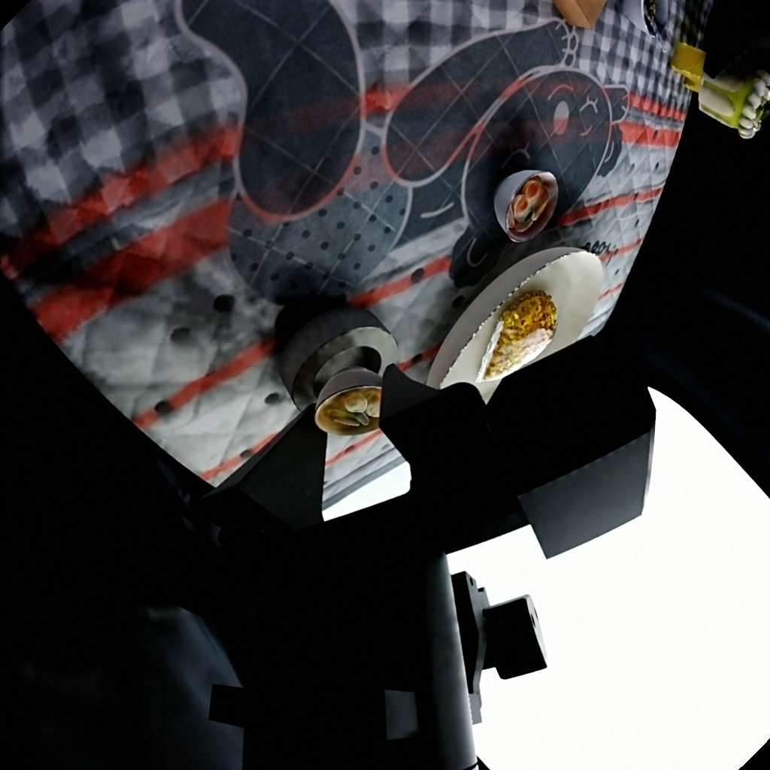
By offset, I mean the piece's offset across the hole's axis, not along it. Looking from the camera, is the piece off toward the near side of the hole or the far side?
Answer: Near side
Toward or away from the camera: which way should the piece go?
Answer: Away from the camera
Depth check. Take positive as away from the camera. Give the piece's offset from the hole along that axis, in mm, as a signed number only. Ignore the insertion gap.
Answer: -2
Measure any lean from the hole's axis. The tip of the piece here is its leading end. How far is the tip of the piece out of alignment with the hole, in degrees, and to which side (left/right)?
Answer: 17.8 degrees, right
